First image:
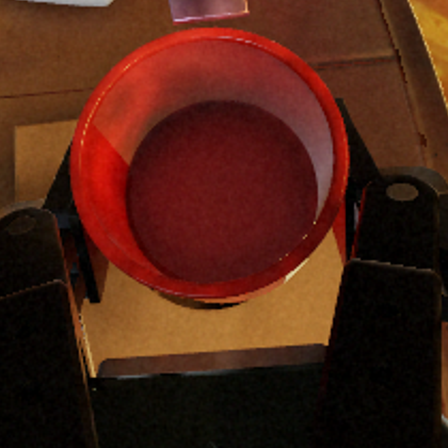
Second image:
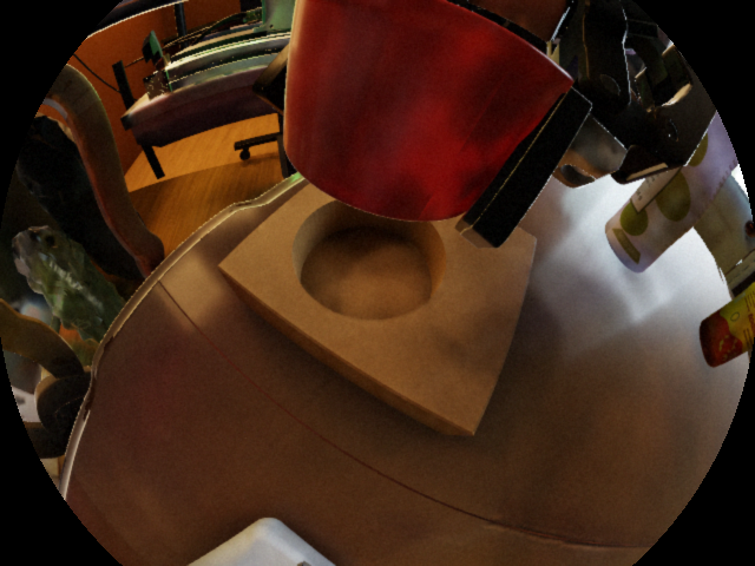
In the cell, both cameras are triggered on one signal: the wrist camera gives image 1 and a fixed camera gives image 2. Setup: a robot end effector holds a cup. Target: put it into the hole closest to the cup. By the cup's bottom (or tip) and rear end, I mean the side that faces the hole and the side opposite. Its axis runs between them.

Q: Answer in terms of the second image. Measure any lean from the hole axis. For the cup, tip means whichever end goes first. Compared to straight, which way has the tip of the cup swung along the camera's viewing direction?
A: Away from the camera

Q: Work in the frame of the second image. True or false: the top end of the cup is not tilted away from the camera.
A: True

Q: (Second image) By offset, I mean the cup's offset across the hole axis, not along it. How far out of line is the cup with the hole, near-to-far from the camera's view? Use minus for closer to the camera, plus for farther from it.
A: +3.4 mm

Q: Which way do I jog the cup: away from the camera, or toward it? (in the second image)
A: toward

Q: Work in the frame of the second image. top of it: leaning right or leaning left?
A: right

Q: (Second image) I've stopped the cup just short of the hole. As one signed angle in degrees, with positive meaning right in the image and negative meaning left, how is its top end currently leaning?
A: 10°

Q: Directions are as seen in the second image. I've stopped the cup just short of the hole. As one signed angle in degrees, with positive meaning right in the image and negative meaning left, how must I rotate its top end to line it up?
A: -10°

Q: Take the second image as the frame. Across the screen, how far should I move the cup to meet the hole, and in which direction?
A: 1.3 mm to the left

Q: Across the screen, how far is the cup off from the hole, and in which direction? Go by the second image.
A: 1.3 mm to the right
